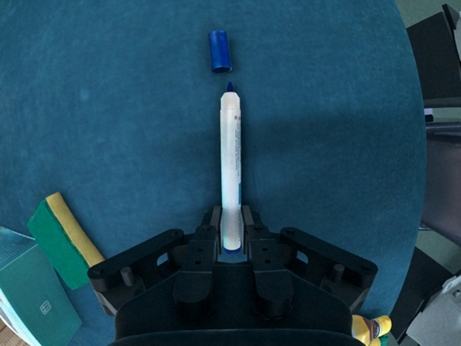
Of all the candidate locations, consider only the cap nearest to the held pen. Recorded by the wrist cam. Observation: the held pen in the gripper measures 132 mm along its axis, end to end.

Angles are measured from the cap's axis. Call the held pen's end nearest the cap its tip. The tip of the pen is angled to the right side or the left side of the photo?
It is angled to the right side.

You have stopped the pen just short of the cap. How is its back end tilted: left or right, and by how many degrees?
Left, 5.4°

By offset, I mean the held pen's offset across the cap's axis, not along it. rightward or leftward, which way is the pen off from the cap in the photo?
rightward

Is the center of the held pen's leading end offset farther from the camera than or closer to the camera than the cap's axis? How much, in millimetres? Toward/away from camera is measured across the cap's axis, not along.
Unclear from this view: probably between 9 mm closer and 2 mm farther. A closer look or another angle would help.
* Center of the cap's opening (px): [221, 70]
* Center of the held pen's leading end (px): [230, 82]
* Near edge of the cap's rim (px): [220, 67]
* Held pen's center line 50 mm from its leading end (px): [230, 152]
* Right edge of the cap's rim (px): [230, 69]
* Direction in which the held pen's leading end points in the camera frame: [-0.01, -0.98, -0.21]
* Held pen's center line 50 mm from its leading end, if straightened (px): [237, 151]
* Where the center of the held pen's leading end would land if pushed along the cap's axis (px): [228, 69]
